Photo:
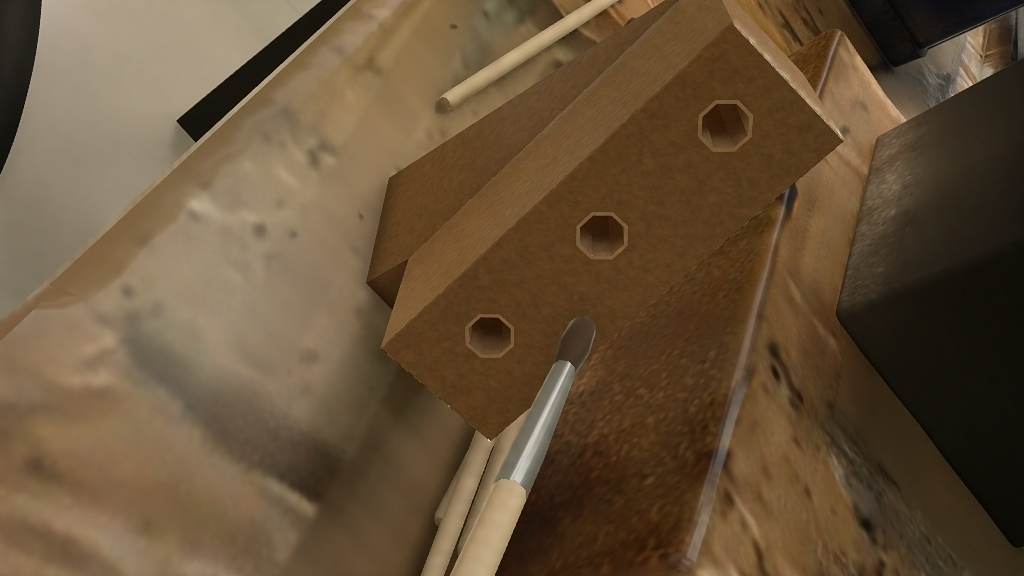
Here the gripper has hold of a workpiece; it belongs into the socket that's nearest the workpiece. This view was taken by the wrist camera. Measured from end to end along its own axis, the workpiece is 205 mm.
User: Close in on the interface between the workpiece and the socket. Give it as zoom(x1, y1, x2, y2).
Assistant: zoom(460, 160, 710, 410)
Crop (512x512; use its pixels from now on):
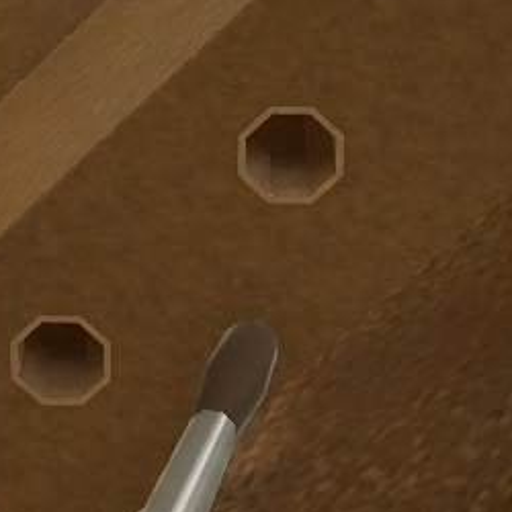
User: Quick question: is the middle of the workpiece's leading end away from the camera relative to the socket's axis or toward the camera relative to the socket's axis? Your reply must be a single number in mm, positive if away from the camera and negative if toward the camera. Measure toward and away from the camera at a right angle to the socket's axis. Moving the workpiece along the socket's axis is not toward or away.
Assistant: 2
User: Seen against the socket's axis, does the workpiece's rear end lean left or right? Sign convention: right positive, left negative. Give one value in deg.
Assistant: -14.6
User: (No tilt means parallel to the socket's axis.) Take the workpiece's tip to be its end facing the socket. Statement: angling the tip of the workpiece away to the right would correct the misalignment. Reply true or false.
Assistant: false
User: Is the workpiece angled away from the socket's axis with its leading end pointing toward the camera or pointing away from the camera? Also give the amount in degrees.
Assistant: Toward, 7.4°
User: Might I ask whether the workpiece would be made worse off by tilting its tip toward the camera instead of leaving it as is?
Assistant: Yes
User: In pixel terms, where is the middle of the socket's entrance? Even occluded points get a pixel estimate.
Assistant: (290, 155)
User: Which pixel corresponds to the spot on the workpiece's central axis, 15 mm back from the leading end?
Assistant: (222, 409)
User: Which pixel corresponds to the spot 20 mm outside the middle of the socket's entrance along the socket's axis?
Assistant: (294, 230)
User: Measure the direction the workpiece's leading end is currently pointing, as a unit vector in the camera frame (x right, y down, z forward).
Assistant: [0.29, -0.53, 0.79]
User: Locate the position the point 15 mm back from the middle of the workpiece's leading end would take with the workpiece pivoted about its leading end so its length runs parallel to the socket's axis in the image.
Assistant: (262, 394)
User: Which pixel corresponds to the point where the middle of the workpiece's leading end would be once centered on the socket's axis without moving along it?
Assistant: (297, 301)
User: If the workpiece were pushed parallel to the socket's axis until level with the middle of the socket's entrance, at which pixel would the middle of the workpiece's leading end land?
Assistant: (259, 173)
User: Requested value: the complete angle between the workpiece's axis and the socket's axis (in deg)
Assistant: 16.4°
